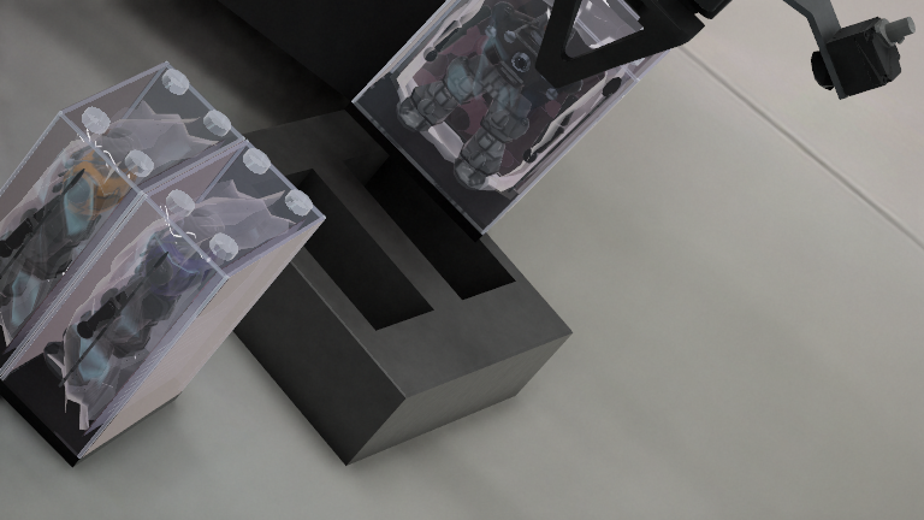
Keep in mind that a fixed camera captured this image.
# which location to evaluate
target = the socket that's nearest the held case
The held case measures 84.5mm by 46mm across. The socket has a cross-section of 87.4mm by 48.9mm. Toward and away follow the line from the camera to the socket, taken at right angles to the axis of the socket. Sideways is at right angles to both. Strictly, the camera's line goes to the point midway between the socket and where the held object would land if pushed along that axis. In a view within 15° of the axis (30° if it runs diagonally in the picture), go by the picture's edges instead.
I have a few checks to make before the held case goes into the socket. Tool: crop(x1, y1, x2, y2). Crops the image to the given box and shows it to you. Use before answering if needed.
crop(210, 0, 600, 390)
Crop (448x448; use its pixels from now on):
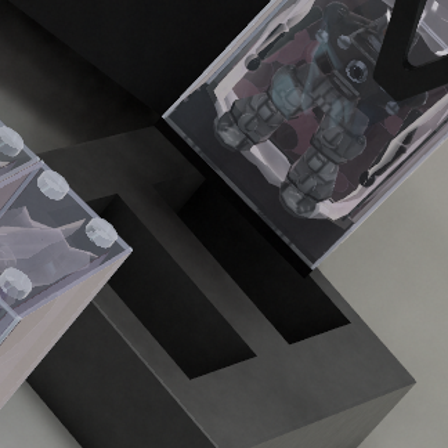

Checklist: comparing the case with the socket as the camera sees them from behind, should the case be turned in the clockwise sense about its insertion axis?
Yes

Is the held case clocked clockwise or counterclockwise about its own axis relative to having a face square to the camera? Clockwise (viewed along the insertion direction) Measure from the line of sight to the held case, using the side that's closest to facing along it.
Clockwise

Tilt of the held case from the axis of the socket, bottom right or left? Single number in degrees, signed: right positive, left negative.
-3.6

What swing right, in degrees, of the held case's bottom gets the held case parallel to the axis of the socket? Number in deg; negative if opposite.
+3.6

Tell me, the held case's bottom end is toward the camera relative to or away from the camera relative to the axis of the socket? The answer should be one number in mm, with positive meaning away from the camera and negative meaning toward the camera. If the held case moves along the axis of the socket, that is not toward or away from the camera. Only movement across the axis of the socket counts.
-10.5

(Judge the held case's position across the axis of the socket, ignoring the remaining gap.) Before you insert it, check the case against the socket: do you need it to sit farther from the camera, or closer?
Farther
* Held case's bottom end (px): (251,182)
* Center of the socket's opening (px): (251,254)
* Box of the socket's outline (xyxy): [150, 167, 351, 344]
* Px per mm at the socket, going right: 2.5
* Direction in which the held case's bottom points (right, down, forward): [-0.61, 0.60, 0.51]
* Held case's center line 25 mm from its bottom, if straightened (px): (287,139)
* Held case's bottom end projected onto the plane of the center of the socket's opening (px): (207,233)
